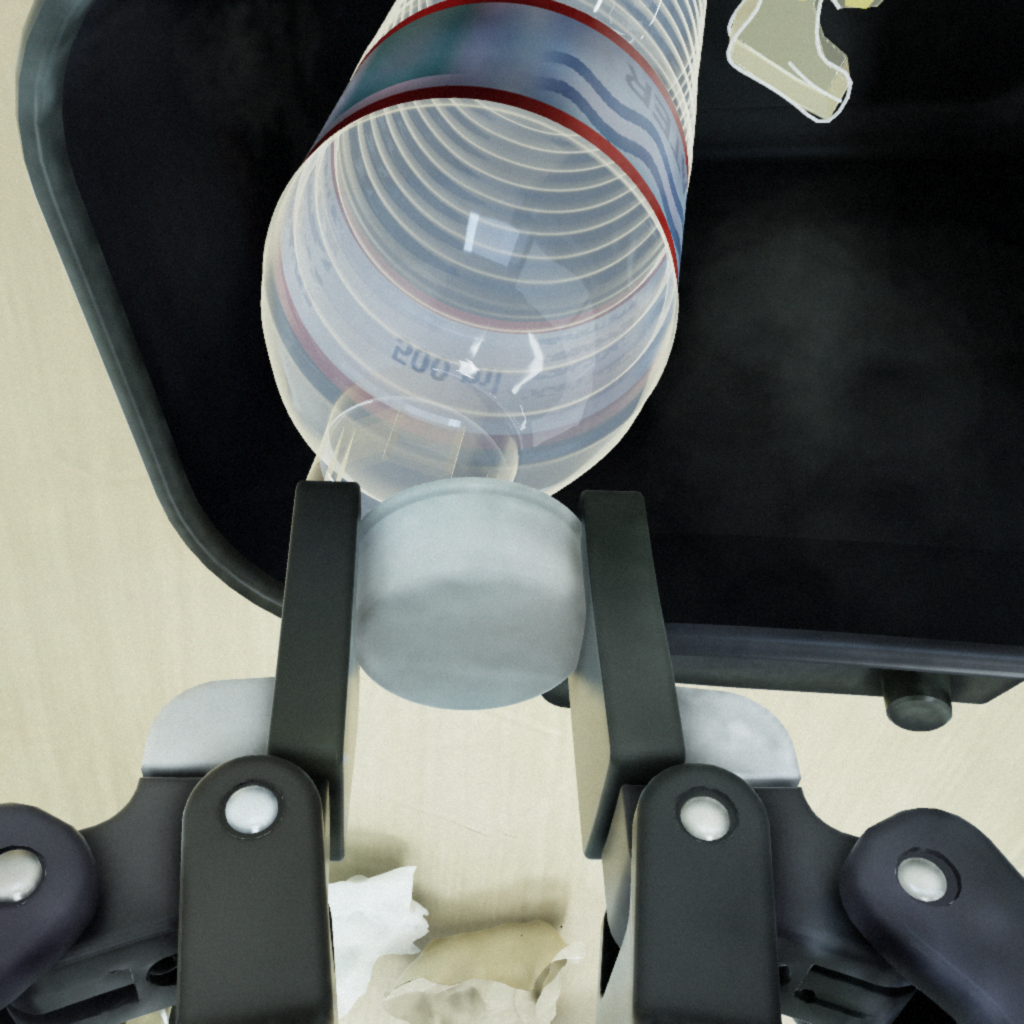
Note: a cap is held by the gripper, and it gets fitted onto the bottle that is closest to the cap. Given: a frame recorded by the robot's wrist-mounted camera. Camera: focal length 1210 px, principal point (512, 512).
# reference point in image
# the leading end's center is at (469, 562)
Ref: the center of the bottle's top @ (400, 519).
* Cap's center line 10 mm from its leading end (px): (471, 630)
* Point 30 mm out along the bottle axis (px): (339, 711)
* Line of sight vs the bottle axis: 46°
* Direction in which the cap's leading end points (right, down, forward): [-0.04, -0.73, 0.68]
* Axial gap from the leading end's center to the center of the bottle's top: 0.008 m
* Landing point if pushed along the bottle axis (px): (481, 514)
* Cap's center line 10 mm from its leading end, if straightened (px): (453, 626)

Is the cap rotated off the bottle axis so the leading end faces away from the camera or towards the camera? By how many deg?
Towards, 1°

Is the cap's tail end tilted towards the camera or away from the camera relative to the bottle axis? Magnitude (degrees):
Away, 1°

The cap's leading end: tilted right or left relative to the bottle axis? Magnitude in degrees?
Left, 12°

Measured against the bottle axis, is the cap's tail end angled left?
No

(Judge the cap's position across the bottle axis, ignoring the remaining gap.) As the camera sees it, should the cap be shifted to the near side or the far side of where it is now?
the far side
